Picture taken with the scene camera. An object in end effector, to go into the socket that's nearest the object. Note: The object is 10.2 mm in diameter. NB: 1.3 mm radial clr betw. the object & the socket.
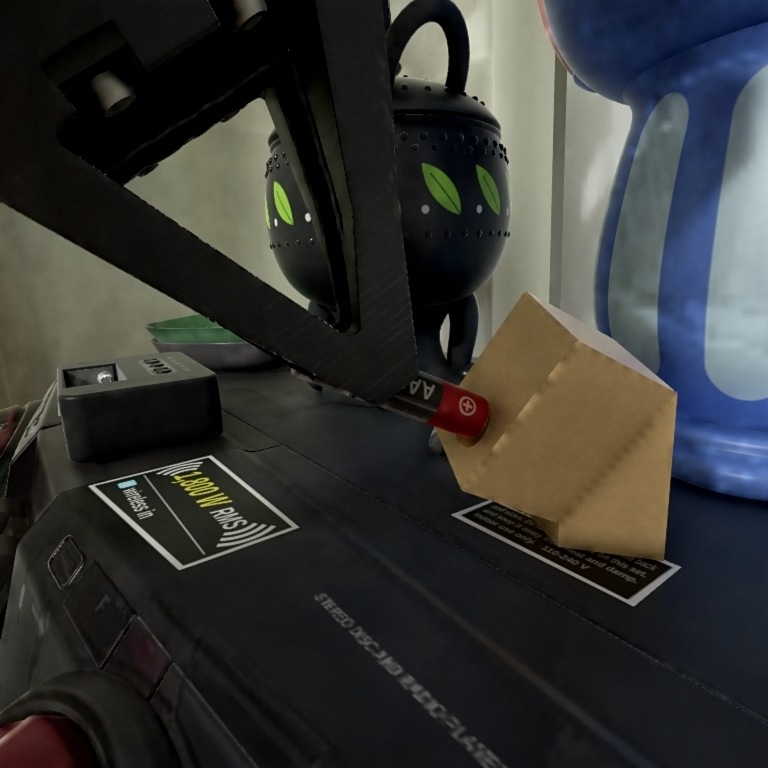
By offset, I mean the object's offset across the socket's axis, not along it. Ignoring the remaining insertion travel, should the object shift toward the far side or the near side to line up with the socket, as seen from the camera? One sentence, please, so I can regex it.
It should shift toward the far side.
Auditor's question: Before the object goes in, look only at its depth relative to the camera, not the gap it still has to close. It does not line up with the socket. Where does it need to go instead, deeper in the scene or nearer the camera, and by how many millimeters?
Deeper in the scene, 3.5 mm
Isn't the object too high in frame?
Yes
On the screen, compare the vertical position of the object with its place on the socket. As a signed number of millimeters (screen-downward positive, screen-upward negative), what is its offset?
-1.3 mm
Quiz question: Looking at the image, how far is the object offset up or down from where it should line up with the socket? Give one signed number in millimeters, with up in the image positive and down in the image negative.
+1.3 mm
